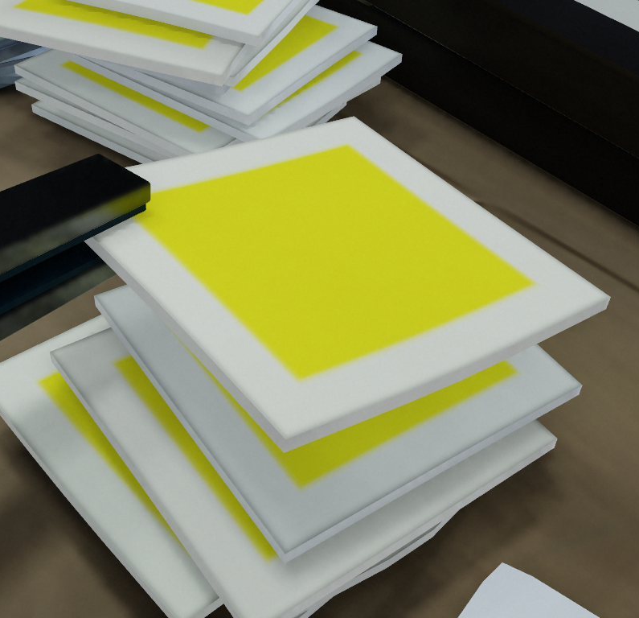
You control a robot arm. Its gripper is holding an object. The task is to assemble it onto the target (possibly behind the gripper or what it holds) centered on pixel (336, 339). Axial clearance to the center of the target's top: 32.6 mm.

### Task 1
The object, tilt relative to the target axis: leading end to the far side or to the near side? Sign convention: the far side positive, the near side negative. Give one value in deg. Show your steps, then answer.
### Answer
Leading end at x=322, y=253
10 mm back along its center line: x=326, y=221
If it were straight, that would be at x=324, y=223
The difference has a component of 1.5 px to the far side
At about 2.36 px/mm, that's 1.5 / 2.36 = 0.6 mm
Its upper end leans asin(0.6 / 10) = 3° that way, so its leading end points to the near side
So: -3
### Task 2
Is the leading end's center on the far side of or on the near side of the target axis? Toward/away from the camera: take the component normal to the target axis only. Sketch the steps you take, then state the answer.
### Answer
Leading end at x=322, y=253, target at x=336, y=339
Gap along the axis ≈ 32.6 mm
Pushed straight on, it lands at x=315, y=341
Its miss has a component of 4.2 px to the near side
Scale that way ≈ 2.43 px/mm
Offset = 4.2 / 2.43 = 1.7 mm
So: Near side
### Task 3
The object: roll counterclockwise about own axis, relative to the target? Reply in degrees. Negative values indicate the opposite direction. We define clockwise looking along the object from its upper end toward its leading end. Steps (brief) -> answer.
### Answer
Across its leading end, its midline runs from x=145, y=315 to x=460, y=204
Matched to the target, that would run from x=140, y=309 to x=466, y=208
So it's rolled about 3° counterclockwise
So: 3
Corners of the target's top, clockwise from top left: x=92, y=295, x=371, y=196, x=587, y=383, x=284, y=555
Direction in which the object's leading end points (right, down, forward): [-0.15, 0.77, 0.62]
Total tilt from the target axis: 5 degrees
